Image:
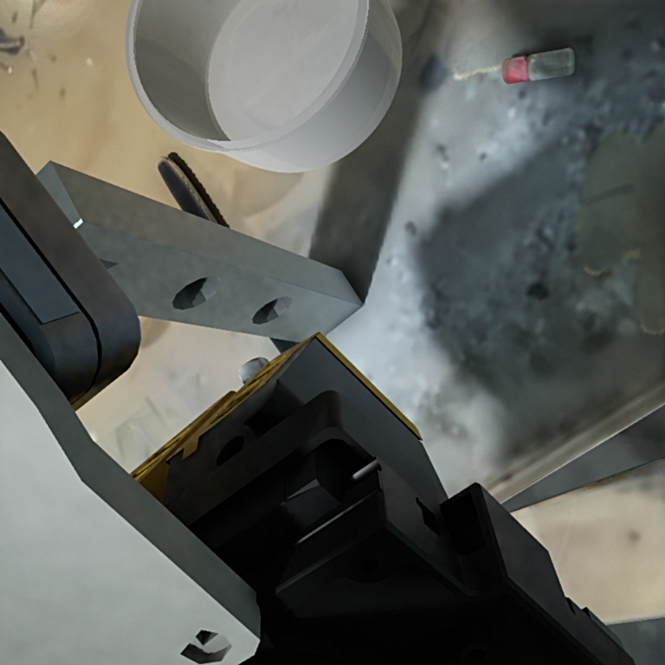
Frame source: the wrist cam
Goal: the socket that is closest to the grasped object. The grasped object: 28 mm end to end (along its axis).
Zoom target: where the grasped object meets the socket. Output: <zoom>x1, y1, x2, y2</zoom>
<zoom>110, 240, 280, 410</zoom>
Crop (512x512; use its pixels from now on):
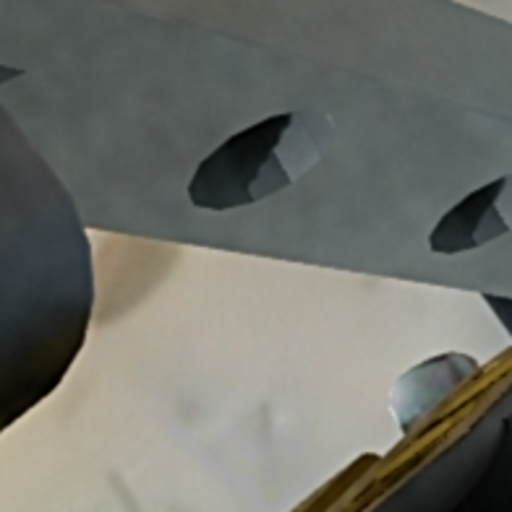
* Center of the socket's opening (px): [262, 160]
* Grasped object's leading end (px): [427, 374]
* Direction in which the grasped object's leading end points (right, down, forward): [-0.48, -0.82, 0.33]
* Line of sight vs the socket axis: 64 deg
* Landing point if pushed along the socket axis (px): [291, 141]
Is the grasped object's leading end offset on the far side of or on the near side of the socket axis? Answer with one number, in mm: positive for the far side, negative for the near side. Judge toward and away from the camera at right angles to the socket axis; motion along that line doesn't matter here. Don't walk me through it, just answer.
-0.5
